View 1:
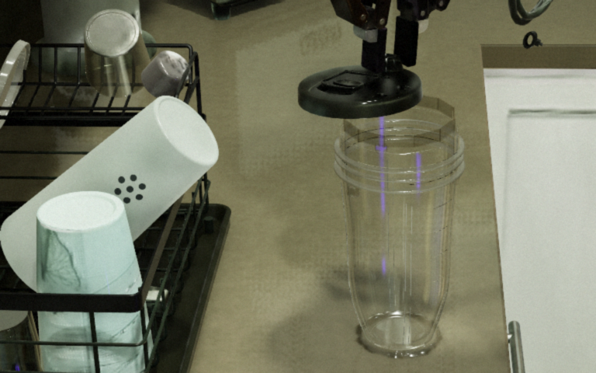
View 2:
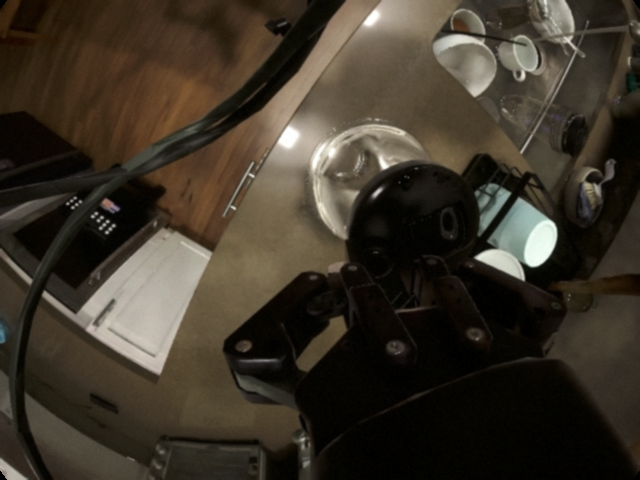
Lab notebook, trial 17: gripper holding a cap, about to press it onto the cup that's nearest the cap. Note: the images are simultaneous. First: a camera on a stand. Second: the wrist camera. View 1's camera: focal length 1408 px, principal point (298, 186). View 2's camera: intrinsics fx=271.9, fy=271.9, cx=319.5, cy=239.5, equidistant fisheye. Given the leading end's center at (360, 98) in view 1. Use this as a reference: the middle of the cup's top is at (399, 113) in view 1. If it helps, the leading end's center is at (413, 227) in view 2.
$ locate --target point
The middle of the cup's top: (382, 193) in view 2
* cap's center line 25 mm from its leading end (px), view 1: (358, 68)
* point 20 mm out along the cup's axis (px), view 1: (399, 89)
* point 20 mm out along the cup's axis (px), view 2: (391, 201)
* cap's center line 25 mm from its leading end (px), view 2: (427, 245)
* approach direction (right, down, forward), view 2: [-0.05, -0.41, 0.91]
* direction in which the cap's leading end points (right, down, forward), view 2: [-0.05, -0.48, 0.88]
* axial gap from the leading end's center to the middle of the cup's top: 0.0099 m
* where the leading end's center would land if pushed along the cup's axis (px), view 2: (408, 222)
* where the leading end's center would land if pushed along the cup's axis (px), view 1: (360, 110)
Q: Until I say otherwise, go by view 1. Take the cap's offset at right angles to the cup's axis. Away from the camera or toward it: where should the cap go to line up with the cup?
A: Toward it
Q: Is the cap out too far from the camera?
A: Yes
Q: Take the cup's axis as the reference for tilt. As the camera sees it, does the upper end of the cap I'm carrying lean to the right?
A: No
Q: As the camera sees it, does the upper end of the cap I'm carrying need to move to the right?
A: Yes
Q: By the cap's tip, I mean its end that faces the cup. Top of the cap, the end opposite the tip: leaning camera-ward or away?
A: Away
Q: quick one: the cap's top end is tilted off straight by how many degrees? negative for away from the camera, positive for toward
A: -4°
